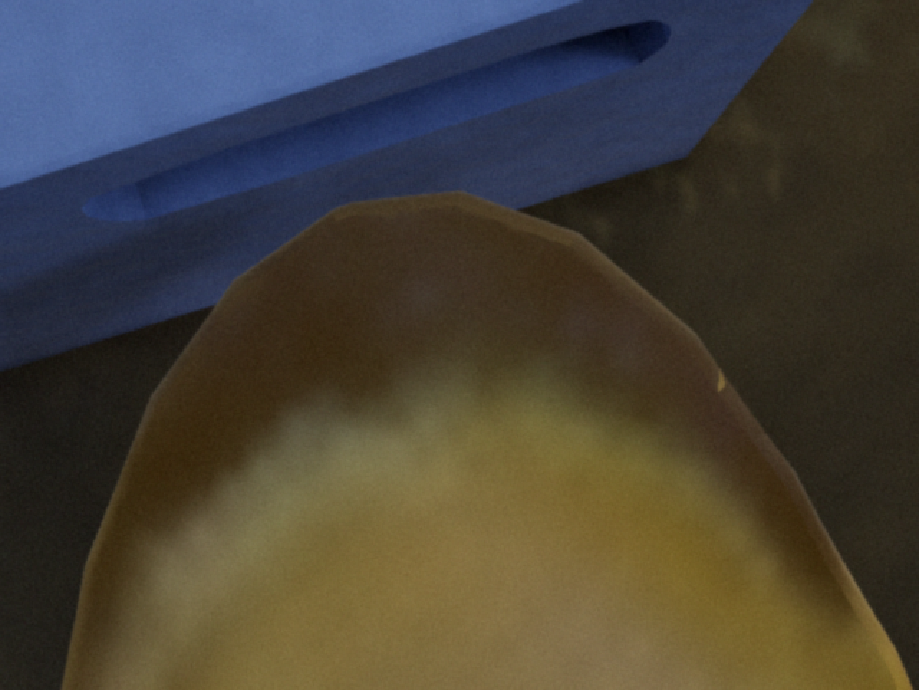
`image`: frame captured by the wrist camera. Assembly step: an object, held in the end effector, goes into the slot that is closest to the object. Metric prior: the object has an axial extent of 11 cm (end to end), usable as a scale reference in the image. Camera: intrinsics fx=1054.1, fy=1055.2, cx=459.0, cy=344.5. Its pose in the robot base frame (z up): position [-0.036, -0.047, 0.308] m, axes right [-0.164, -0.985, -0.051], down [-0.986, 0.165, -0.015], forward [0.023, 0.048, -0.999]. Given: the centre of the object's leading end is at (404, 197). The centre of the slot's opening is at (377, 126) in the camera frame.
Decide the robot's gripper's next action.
Tilt the object's rear end 11° right, pivoting on its leading end. Shift the object 3 mm to the far side. Then push it straight in.
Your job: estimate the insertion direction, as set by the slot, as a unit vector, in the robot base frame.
[0.99, 0.13, 0.00]
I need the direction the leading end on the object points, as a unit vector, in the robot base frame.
[1.00, -0.06, -0.01]
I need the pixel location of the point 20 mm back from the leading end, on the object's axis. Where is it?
(432, 474)
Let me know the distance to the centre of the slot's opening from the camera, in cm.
8.1 cm
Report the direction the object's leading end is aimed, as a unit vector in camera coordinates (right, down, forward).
[-0.10, -0.99, 0.03]
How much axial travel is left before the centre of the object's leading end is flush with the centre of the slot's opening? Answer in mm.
6 mm
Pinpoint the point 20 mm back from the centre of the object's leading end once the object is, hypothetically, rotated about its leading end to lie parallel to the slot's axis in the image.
(485, 463)
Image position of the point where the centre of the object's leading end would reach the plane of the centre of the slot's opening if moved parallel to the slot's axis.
(379, 116)
